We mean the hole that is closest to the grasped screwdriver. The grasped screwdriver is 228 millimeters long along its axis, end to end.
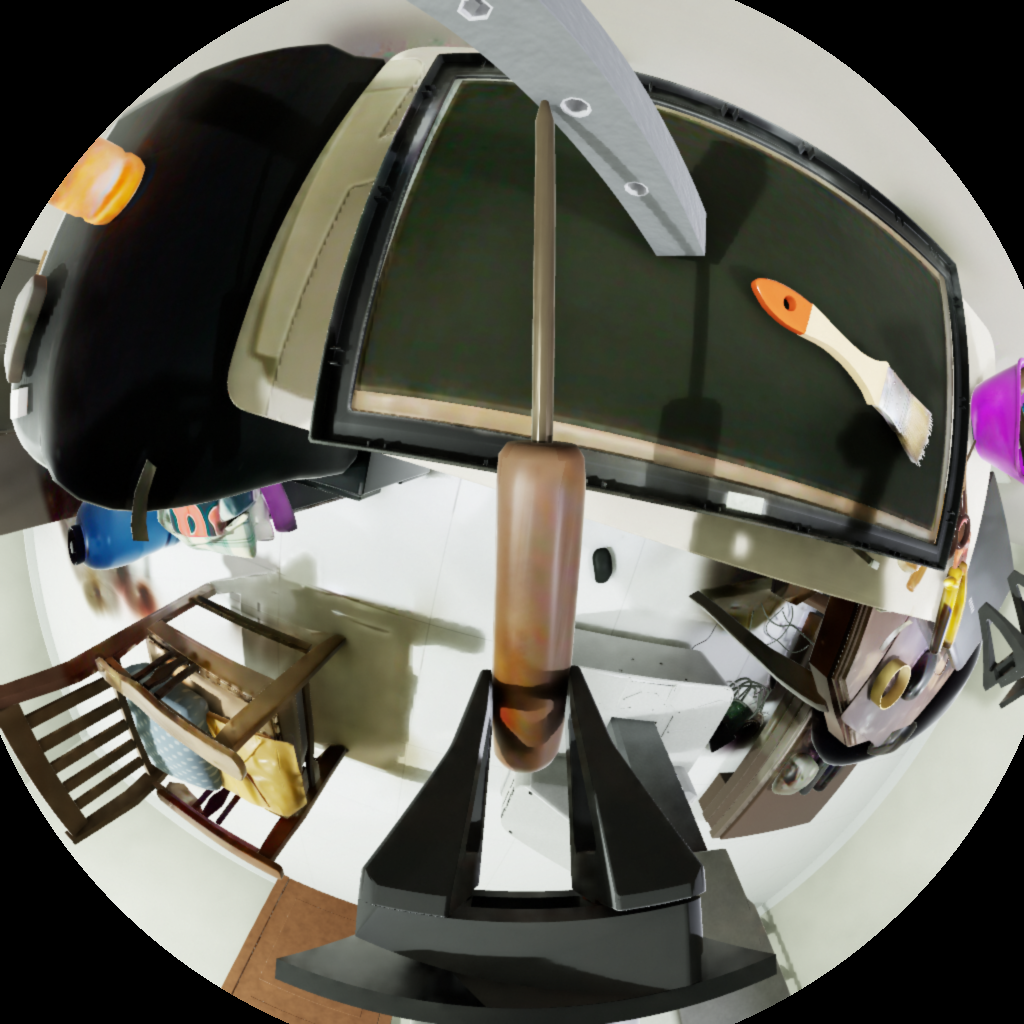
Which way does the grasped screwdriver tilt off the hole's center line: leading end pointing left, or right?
left
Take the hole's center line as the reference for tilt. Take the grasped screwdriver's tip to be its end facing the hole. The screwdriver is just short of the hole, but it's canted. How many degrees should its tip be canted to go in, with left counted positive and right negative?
-10°
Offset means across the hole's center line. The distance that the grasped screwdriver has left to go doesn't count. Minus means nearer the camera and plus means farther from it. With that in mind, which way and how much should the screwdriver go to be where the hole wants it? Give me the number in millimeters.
+0.8 mm
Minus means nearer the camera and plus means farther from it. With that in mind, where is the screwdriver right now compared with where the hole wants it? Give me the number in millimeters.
-0.8 mm
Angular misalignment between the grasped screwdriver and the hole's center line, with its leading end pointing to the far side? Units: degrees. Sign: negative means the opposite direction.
-6
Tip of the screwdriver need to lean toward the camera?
No
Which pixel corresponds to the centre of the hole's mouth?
x=575, y=107
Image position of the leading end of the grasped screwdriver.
x=544, y=102
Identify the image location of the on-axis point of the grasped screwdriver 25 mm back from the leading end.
x=545, y=159
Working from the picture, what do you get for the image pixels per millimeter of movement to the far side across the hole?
2.2
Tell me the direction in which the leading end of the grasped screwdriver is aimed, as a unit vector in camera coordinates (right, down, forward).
[0.02, -0.96, -0.29]
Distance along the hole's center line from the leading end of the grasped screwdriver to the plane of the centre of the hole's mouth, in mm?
1.6 mm
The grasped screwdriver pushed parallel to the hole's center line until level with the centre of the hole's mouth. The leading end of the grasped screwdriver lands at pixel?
x=545, y=99
